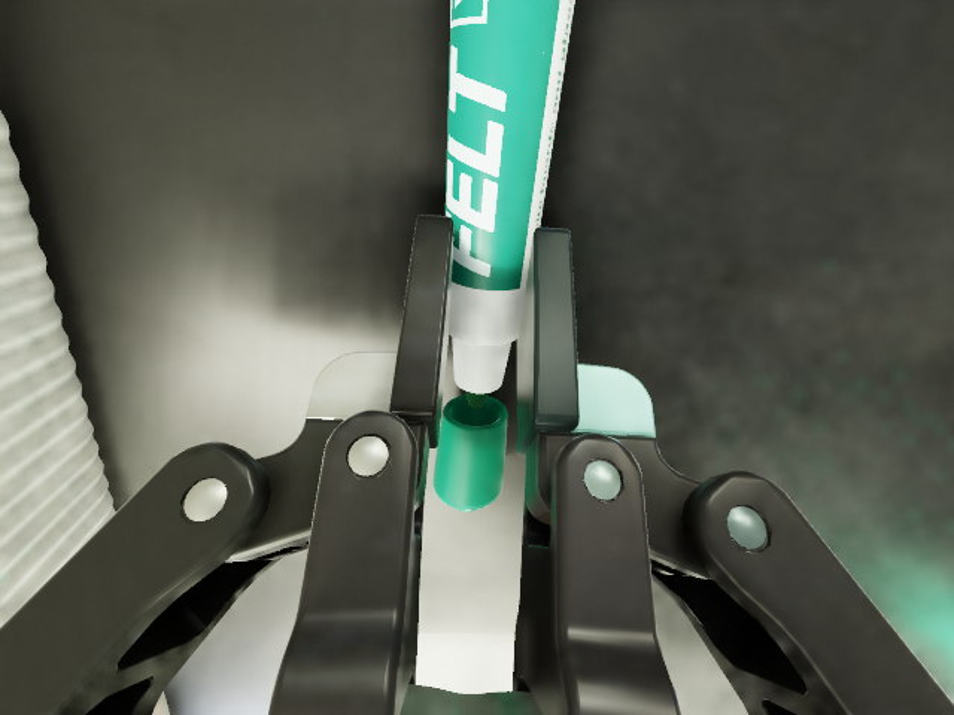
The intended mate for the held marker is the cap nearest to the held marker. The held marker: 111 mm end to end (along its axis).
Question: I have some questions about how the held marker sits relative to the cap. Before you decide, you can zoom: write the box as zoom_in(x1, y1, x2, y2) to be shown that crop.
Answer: zoom_in(330, 250, 590, 510)
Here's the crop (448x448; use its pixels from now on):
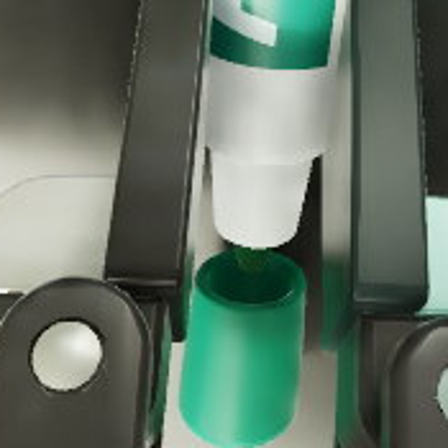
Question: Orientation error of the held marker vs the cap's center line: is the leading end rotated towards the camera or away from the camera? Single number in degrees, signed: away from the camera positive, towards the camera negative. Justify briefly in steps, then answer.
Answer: Leading end at (251, 267)
30 mm back along its center line: (269, 63)
If it were straight, that would be at (272, 56)
The difference has a component of 5.8 px towards the camera
At about 2.23 px/mm, that's 5.8 / 2.23 = 2.6 mm
Its tail end leans asin(2.6 / 30) = 5° that way, so its leading end points away from the camera
=> 5
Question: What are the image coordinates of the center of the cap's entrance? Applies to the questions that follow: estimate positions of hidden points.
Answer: (251, 276)
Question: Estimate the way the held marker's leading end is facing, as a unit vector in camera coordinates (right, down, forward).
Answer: [-0.07, 0.86, 0.50]
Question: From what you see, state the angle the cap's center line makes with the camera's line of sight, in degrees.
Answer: 57°
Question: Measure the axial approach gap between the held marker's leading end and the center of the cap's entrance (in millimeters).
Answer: 2.4 mm
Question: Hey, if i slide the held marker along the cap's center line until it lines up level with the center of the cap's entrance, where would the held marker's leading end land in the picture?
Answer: (250, 282)
